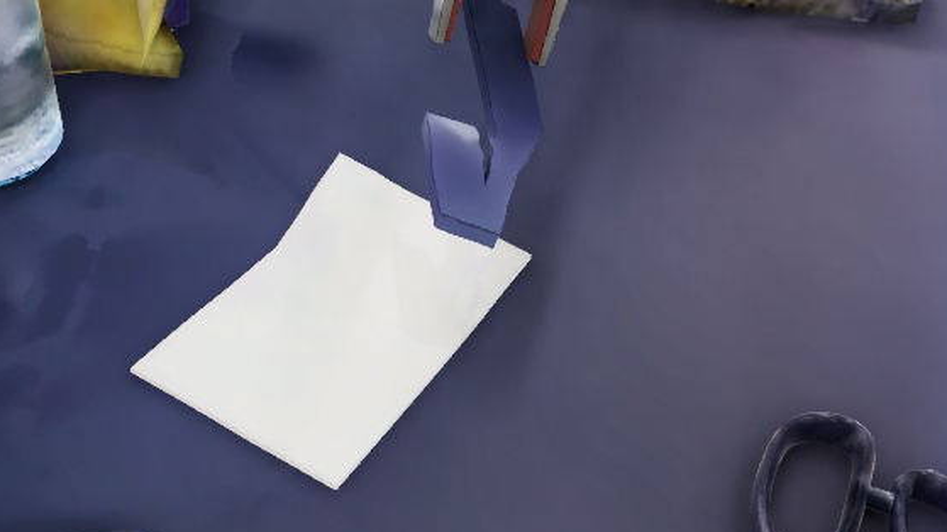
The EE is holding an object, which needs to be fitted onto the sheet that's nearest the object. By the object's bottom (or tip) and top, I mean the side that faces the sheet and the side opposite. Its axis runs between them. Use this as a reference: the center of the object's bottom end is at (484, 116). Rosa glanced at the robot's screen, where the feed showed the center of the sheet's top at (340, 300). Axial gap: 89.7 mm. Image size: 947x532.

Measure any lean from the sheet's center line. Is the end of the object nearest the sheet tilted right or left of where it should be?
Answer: left
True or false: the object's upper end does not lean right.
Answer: false
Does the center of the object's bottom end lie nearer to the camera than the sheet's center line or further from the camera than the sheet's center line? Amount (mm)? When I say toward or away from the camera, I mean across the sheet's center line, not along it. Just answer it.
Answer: further, 9.2 mm
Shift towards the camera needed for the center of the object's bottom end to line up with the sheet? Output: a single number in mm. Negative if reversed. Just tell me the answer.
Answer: 9.2
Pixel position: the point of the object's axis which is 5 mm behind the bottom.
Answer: (488, 105)
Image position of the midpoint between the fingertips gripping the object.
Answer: (486, 48)
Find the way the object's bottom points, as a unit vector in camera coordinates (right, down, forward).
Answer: [-0.27, 0.67, 0.70]
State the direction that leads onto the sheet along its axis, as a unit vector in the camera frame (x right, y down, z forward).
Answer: [-0.05, 0.70, 0.71]
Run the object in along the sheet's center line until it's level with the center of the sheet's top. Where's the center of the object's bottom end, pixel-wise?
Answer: (461, 295)
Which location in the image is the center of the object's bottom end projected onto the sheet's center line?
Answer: (348, 120)
